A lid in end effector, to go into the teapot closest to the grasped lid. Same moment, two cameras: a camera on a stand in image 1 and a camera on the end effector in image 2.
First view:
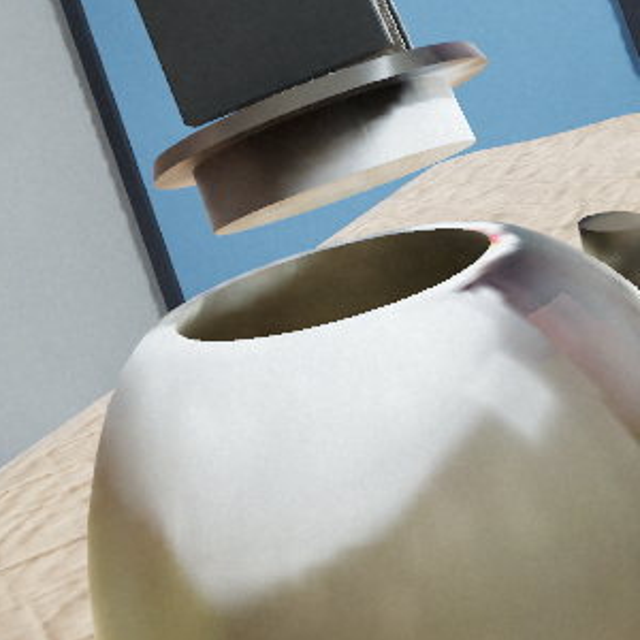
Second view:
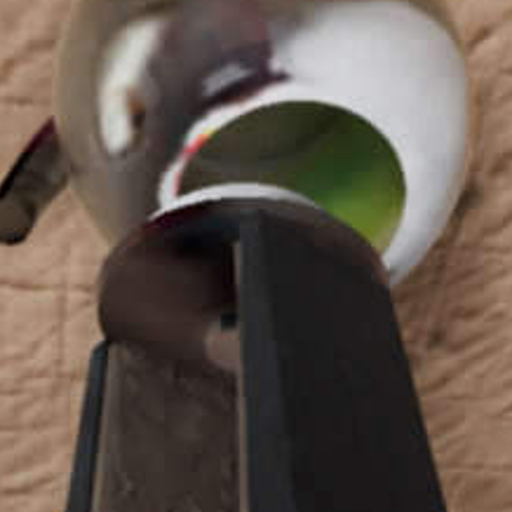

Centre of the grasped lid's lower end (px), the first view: (341, 189)
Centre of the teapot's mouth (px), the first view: (326, 282)
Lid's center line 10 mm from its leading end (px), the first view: (312, 119)
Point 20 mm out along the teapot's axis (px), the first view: (273, 130)
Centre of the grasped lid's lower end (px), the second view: (241, 264)
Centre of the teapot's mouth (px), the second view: (292, 208)
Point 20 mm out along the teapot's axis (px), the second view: (311, 275)
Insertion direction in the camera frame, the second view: [-0.12, -0.53, 0.84]
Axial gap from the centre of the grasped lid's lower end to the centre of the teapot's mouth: 9.0 mm
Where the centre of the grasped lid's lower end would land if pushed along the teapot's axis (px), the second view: (236, 235)
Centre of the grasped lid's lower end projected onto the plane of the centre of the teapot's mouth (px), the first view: (365, 254)
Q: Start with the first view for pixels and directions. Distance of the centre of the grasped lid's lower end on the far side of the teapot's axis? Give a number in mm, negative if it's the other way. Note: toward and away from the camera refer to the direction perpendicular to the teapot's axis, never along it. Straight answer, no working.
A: 9.1
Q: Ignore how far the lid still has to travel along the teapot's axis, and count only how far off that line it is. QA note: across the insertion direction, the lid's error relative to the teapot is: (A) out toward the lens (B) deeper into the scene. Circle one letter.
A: B
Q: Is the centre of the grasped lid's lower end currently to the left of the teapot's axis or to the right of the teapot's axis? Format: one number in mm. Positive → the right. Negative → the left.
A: 5.6
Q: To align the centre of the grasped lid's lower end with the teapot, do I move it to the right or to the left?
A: Left
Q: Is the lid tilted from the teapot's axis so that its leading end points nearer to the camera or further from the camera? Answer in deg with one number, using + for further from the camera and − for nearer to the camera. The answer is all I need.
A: -13
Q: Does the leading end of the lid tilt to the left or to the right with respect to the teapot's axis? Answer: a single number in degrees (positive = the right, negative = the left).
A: 3
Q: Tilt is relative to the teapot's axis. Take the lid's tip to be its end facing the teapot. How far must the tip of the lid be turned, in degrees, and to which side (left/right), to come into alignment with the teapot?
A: 3 degrees, left
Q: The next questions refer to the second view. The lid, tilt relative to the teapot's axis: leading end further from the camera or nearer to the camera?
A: Nearer
